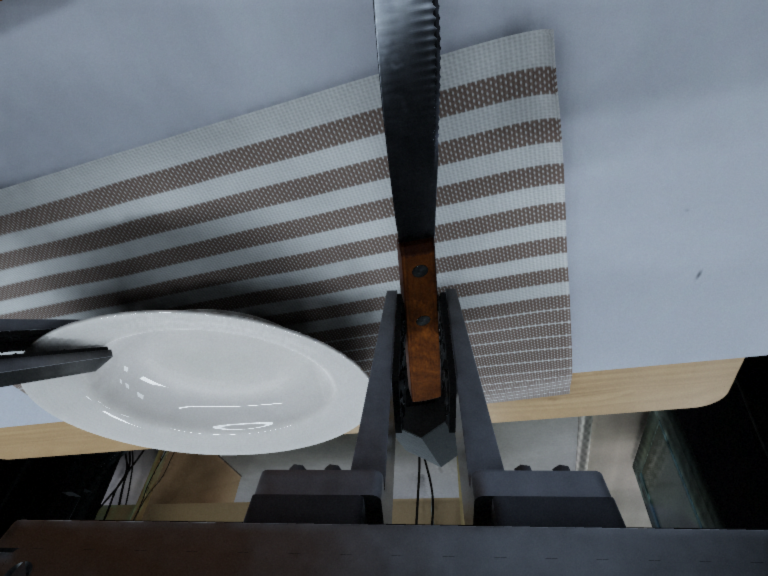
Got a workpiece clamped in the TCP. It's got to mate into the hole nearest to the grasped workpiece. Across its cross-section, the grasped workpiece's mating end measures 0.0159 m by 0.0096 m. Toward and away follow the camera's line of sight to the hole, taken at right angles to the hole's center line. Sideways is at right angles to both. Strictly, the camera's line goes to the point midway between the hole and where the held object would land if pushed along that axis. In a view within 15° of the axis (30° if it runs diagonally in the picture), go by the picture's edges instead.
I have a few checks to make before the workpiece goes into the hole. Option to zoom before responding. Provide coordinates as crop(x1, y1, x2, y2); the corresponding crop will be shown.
crop(350, 290, 480, 420)
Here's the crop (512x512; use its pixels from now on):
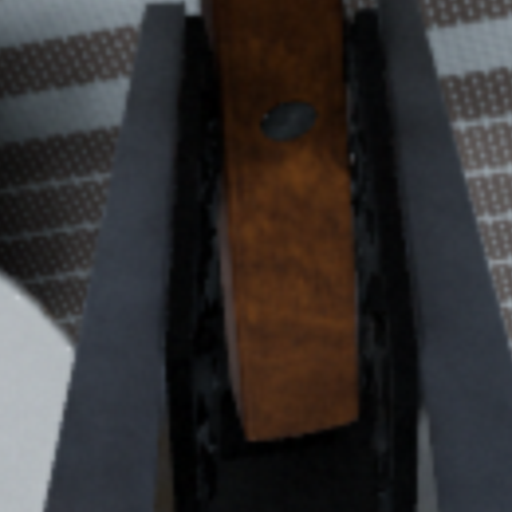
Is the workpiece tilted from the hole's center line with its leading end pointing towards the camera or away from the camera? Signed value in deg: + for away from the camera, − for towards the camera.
7
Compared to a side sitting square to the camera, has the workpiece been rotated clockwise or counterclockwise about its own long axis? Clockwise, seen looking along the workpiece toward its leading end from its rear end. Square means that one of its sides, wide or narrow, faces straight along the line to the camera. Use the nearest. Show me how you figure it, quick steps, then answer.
Across its leading end, its midline runs from (241, 416) to (357, 391)
Square to the camera, that would run from (239, 406) to (359, 401)
So it's rolled about 11° counterclockwise
Final answer: Counterclockwise
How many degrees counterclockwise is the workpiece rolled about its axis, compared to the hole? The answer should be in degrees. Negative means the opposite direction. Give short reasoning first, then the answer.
Across its leading end, its midline runs from (241, 416) to (357, 391)
Matched to the hole, that would run from (239, 404) to (359, 403)
So it's rolled about 13° counterclockwise
Final answer: 13
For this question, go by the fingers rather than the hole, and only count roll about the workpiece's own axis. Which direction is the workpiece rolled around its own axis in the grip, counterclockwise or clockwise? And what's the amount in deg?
Counterclockwise, 12 degrees
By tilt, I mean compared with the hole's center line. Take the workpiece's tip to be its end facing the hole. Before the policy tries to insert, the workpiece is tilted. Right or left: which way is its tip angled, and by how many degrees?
Left, 14 degrees
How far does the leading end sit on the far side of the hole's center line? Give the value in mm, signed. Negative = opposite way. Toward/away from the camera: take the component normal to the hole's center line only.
-3.4
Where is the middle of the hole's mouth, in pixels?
(281, 416)
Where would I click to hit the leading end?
(299, 404)
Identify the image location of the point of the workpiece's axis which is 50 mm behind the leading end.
(283, 152)
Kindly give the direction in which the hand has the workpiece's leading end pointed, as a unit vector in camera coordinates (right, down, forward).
[0.10, 0.70, 0.71]
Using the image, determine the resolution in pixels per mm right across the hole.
7.7
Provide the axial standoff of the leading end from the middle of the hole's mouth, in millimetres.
5.0 mm
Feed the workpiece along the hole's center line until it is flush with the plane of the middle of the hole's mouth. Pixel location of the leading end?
(311, 424)
